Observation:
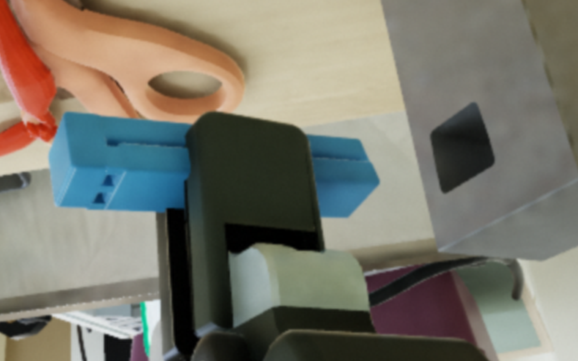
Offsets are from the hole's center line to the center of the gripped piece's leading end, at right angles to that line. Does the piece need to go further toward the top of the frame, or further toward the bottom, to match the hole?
Further toward the top
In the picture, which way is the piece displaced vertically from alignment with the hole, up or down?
Down
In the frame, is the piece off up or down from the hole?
down
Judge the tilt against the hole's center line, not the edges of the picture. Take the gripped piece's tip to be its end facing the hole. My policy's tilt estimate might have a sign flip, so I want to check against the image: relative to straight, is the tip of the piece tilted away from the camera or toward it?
The tip is tilted away from the camera.
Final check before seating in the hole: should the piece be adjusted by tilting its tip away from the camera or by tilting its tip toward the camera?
It should be adjusted by tilting its tip 3° toward the camera.
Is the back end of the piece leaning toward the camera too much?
Yes
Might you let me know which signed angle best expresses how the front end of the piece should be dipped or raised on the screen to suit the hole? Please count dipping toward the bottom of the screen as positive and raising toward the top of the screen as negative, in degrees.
+4°
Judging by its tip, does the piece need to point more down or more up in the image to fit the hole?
down
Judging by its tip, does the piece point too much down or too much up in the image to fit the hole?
up
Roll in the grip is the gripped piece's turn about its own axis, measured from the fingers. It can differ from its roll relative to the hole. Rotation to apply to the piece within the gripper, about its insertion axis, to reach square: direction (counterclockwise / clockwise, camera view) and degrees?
clockwise, 11°
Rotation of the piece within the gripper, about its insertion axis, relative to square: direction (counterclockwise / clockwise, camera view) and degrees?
counterclockwise, 11°
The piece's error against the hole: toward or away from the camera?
Toward
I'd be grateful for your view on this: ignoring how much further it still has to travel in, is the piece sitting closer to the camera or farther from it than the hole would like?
closer
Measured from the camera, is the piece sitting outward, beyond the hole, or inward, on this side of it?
Inward
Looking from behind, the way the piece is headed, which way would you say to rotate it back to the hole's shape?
Clockwise.
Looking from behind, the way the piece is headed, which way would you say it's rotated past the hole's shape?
Counterclockwise.
